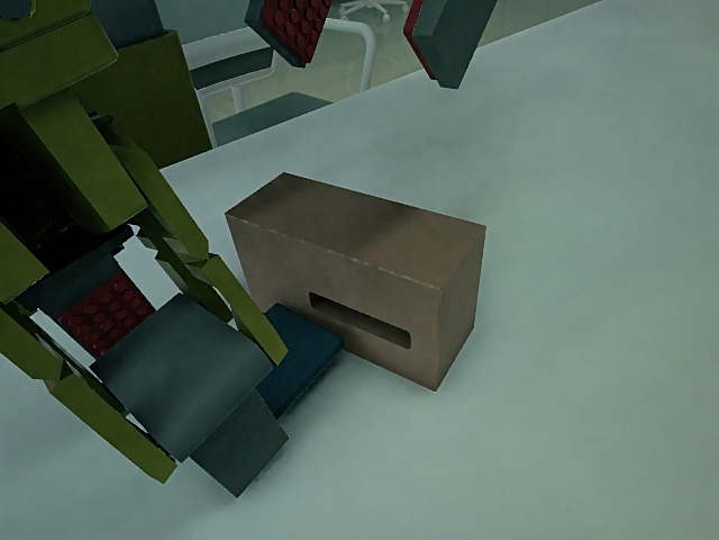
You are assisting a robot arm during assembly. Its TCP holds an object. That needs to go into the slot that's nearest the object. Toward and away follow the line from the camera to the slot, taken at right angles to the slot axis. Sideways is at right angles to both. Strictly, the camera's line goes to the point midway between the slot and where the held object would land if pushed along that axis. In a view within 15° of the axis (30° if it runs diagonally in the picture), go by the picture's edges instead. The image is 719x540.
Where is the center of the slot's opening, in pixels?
[357, 319]
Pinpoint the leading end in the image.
[310, 321]
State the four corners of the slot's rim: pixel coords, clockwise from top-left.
[308, 290], [410, 332], [410, 350], [311, 308]
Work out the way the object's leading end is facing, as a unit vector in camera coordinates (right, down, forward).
[0.63, -0.62, 0.46]
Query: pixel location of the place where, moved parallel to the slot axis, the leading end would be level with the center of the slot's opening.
[314, 316]
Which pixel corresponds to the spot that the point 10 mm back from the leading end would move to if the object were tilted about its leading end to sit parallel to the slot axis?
[294, 338]
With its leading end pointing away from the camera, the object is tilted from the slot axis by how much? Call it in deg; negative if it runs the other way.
-10
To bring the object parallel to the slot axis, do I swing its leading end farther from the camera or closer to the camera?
farther
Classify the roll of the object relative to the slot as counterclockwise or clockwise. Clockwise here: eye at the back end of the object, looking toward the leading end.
counterclockwise
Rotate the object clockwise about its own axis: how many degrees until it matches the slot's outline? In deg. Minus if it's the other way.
7
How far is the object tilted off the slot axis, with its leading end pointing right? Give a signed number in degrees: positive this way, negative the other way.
2
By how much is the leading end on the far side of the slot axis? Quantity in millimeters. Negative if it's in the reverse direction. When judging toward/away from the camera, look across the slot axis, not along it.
19.4
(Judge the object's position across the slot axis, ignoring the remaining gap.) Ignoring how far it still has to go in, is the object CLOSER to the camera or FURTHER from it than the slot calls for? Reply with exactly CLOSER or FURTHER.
FURTHER
